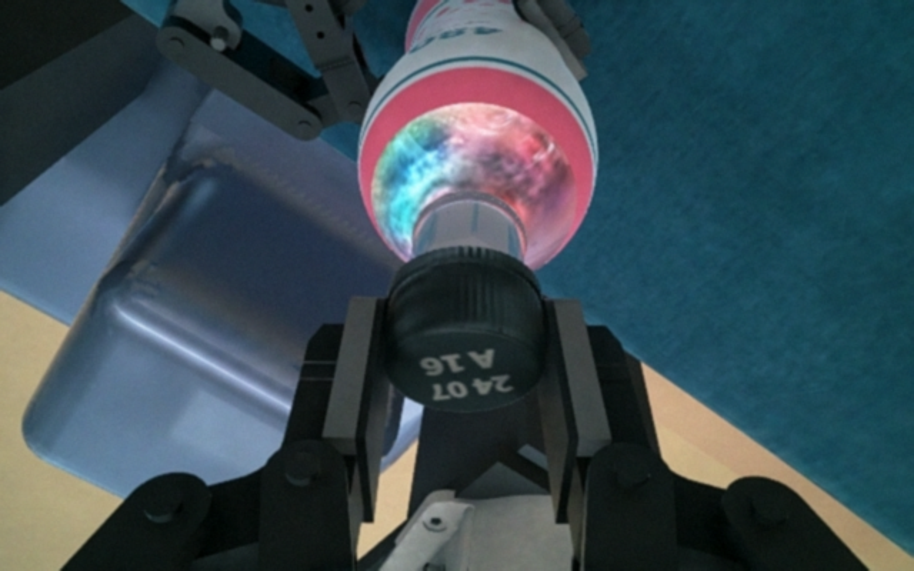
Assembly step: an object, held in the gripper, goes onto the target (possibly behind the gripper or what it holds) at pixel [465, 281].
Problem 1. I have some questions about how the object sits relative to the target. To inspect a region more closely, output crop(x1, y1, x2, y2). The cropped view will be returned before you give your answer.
crop(270, 140, 580, 450)
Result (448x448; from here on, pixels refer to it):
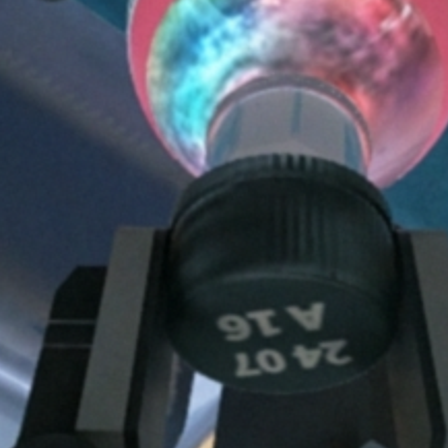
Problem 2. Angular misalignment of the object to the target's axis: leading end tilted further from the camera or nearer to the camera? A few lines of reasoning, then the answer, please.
If it were straight, the object would be seen about 35° from end-on
It's seen about 52° from end-on
Its tail end leans 52 - 35 = 17° further from the camera, so its leading end points nearer to the camera
Answer: Nearer
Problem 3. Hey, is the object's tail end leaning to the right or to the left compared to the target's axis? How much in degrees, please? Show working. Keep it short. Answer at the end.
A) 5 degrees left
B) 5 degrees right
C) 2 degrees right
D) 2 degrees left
Leading end at (281, 226)
10 mm back along its center line: (281, 285)
If it were straight, that would be at (276, 269)
The difference has a component of 6.5 px to the right
At about 7.52 px/mm, that's 6.5 / 7.52 = 0.9 mm
Its tail end leans asin(0.9 / 10) = 5° that way, so its leading end points to the left
Answer: B
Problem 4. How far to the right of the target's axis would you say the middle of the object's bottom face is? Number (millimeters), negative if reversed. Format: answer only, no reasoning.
0.1
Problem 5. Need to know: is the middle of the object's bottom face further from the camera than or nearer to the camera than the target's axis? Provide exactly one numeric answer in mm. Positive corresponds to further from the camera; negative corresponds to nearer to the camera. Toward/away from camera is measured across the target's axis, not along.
-3.4
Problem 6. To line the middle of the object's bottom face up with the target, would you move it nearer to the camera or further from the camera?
Further
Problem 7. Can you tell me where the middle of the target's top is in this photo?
(282, 205)
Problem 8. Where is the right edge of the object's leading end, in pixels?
(391, 230)
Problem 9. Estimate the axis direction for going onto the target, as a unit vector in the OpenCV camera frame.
[0.07, -0.55, 0.83]
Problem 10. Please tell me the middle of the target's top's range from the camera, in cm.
15.9 cm
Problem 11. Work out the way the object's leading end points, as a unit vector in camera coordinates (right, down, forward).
[0.00, -0.78, 0.63]
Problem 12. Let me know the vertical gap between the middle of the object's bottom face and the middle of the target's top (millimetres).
10.5
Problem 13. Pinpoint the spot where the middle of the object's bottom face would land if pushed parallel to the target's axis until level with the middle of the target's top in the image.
(285, 186)
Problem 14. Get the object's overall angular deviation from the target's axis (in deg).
18
